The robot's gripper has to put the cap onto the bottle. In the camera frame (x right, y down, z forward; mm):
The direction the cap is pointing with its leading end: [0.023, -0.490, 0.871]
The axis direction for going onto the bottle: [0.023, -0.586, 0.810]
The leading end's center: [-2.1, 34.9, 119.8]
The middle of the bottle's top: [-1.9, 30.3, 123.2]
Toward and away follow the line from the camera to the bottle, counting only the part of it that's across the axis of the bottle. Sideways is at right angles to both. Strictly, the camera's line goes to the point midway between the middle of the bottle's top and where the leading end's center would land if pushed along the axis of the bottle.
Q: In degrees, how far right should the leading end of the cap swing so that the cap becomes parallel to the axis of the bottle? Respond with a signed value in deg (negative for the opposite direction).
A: 0
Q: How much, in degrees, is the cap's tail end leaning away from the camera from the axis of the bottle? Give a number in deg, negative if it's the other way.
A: -7
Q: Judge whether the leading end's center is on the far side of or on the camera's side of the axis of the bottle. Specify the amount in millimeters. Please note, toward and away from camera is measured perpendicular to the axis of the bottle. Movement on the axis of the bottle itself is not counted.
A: Far side, 2 mm
